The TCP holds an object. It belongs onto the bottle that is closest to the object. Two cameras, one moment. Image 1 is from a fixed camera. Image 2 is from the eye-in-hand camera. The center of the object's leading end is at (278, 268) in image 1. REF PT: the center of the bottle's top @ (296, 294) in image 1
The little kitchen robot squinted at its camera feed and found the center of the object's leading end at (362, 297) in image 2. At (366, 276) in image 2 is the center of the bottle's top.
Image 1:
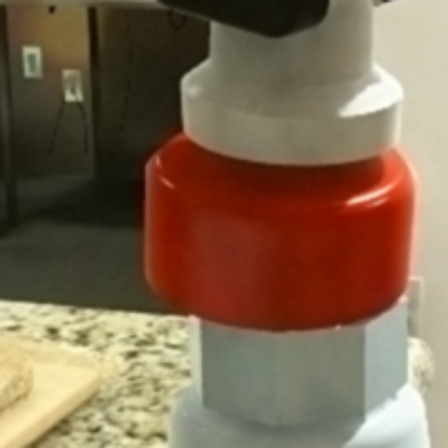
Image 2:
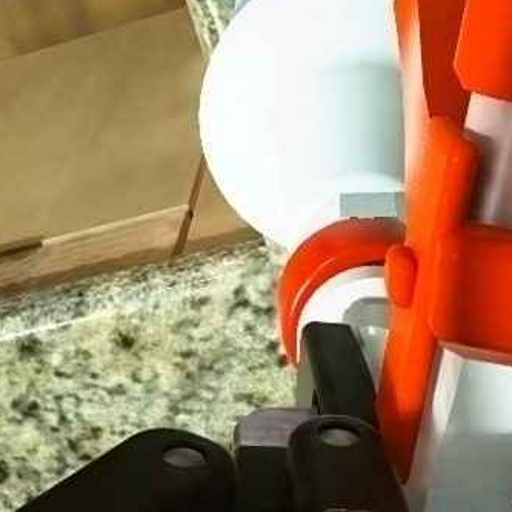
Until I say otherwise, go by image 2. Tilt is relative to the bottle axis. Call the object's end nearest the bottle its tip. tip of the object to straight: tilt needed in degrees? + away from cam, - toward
-6°
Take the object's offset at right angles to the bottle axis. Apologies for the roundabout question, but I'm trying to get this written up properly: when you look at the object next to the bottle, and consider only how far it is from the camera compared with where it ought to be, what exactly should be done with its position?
Move it closer to the camera
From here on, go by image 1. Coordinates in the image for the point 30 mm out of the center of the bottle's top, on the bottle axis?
(293, 52)
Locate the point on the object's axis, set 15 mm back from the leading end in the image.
(282, 155)
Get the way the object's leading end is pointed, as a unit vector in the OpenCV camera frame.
[-0.05, 0.93, 0.36]
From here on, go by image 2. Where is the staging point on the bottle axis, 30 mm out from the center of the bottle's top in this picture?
(372, 360)
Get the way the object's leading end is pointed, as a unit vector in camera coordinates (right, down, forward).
[0.02, -0.33, 0.94]
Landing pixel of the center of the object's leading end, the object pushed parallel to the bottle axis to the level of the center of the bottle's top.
(362, 290)
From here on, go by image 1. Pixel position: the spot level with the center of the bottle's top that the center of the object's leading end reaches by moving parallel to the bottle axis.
(278, 288)
